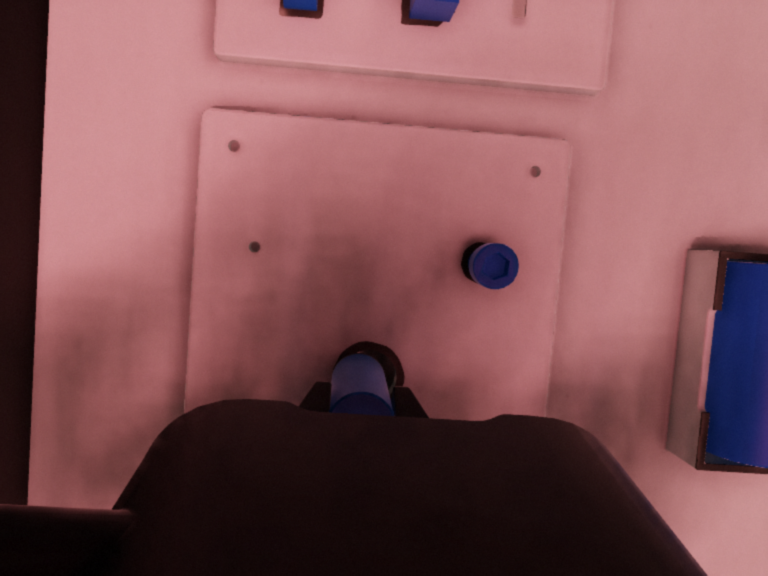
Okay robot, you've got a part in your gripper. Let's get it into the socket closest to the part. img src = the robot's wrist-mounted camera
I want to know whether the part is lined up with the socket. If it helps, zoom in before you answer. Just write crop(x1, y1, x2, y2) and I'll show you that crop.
crop(310, 290, 440, 420)
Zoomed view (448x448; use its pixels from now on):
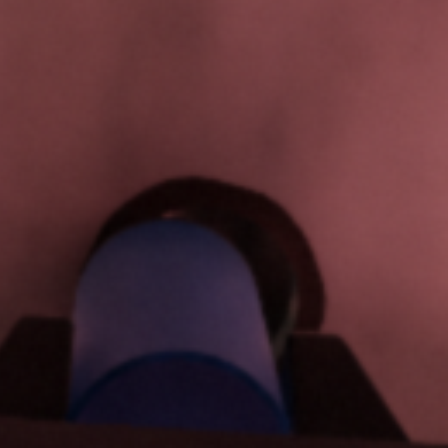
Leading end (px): (166, 305)
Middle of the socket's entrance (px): (201, 302)
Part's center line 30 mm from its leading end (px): (171, 392)
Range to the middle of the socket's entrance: 21.0 cm
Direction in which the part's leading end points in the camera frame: [-0.05, -0.09, 1.00]
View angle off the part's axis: 12.6 degrees

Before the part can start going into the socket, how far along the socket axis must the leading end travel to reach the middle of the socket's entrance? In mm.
Hard to tell from nearly end-on: about 0 to 12 mm. A look from the side would settle it.
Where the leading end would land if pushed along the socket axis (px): (166, 302)
